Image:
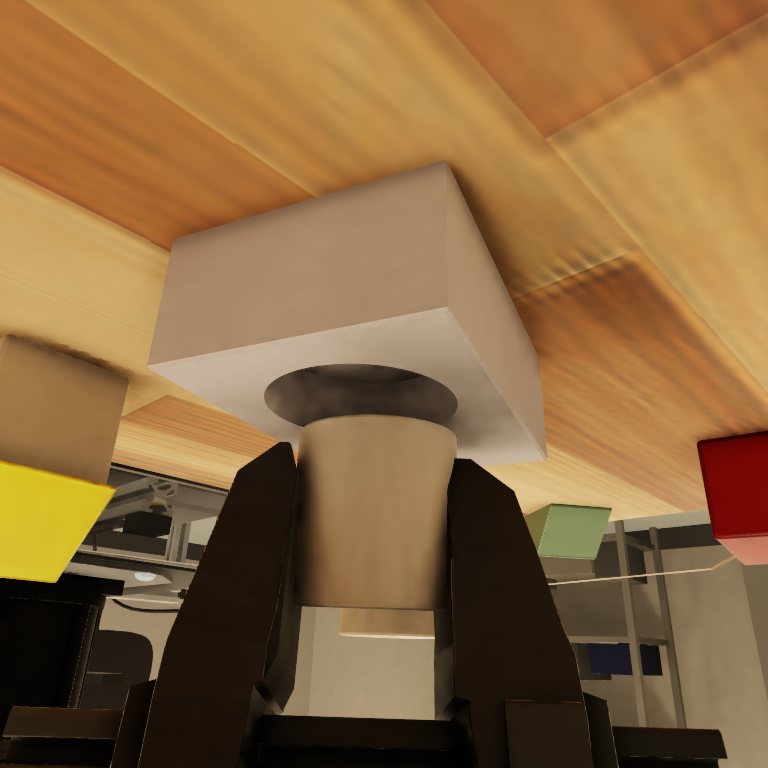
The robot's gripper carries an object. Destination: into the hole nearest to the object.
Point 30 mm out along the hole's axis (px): (351, 591)
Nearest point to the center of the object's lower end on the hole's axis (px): (360, 417)
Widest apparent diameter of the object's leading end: 157 px
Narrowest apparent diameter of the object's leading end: 41 px
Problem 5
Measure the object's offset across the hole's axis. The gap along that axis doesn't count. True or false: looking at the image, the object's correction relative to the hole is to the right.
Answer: False
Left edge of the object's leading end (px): (300, 433)
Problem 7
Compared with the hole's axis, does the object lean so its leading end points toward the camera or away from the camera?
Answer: Toward
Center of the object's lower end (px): (378, 436)
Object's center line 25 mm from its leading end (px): (372, 580)
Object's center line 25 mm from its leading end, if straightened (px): (372, 579)
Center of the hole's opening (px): (361, 405)
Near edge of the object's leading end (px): (380, 413)
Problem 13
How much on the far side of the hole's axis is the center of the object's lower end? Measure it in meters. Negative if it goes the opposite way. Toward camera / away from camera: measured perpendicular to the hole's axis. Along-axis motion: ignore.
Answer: 0.0091
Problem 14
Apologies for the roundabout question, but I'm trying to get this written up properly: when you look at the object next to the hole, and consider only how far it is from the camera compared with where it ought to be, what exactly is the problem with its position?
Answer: It's too far from the camera
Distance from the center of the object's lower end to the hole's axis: 0.0097 m
